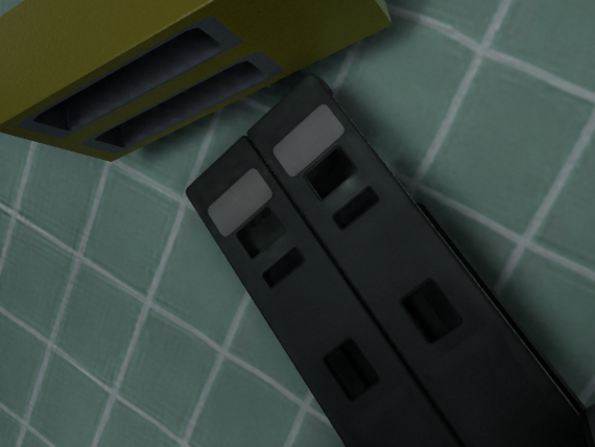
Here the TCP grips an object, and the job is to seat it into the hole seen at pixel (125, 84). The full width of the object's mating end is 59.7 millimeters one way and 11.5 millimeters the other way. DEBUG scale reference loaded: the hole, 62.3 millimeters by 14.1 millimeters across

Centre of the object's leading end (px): [251, 135]
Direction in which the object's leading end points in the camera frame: [-0.57, -0.78, 0.26]
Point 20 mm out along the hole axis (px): [136, 147]
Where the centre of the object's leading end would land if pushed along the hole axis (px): [244, 102]
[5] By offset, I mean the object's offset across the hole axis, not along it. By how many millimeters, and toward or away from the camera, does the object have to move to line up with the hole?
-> 21.8 mm toward the camera.
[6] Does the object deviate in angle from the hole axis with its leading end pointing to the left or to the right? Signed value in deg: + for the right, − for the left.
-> -20
